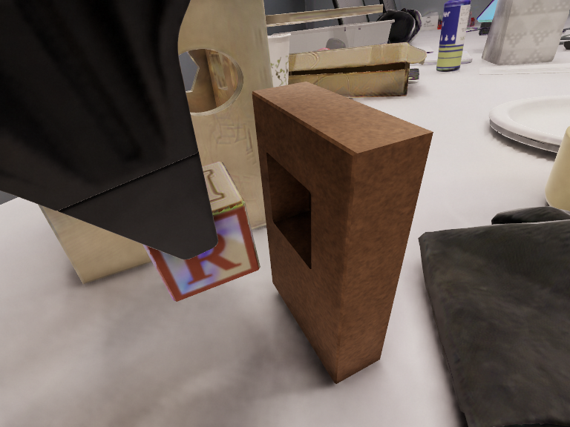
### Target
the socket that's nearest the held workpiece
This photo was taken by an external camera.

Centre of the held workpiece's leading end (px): [241, 213]
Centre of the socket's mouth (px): [288, 209]
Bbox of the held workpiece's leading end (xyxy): [222, 159, 262, 270]
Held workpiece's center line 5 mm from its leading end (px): [227, 218]
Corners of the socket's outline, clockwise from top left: [266, 151], [311, 192], [311, 270], [272, 221]
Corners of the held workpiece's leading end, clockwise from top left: [222, 159], [245, 201], [262, 270], [239, 222]
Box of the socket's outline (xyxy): [266, 151, 311, 270]
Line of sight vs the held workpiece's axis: 84 degrees
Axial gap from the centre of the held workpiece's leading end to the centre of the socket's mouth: 0.0162 m
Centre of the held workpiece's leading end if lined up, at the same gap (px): [246, 223]
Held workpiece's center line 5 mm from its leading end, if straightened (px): [228, 218]
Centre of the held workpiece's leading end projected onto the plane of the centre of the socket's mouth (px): [283, 200]
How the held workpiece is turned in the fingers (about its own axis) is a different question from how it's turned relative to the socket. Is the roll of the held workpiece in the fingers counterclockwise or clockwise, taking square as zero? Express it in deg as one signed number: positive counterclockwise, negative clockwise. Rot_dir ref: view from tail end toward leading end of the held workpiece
0
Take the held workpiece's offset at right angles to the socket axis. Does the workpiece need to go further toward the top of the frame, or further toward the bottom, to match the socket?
Further toward the bottom
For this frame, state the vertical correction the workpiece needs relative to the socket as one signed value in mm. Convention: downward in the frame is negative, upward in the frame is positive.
-3.6 mm
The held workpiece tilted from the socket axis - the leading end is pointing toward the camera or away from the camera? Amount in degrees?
Toward, 6 degrees
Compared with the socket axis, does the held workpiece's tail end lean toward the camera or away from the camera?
Away
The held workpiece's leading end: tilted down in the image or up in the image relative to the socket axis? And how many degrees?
Up, 1 degree
